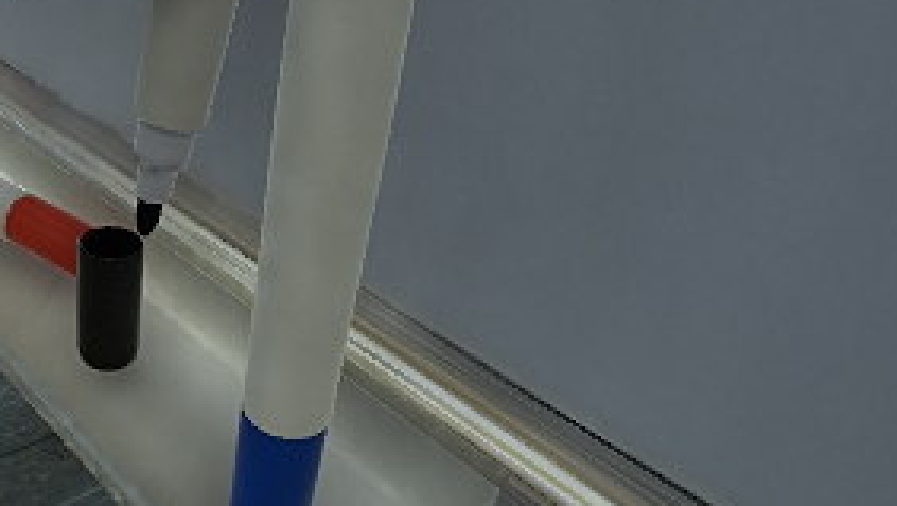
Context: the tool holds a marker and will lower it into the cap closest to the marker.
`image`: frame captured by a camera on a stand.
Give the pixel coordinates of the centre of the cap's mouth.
(110, 242)
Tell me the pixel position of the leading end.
(143, 235)
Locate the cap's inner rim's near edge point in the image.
(109, 257)
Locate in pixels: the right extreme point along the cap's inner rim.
(139, 242)
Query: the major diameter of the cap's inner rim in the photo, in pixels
57 px
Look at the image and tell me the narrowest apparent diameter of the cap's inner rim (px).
30 px
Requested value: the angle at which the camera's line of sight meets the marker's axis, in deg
59°
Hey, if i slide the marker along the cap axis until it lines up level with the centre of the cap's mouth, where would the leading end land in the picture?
(142, 253)
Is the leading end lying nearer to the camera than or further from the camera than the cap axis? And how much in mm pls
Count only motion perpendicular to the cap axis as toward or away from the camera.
Nearer, 3.3 mm
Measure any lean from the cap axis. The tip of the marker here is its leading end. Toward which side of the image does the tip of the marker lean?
Left
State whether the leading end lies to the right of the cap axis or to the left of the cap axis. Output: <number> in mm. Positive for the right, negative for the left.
5.1
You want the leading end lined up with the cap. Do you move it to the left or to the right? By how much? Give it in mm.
Left, 5.1 mm
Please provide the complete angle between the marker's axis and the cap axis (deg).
10°
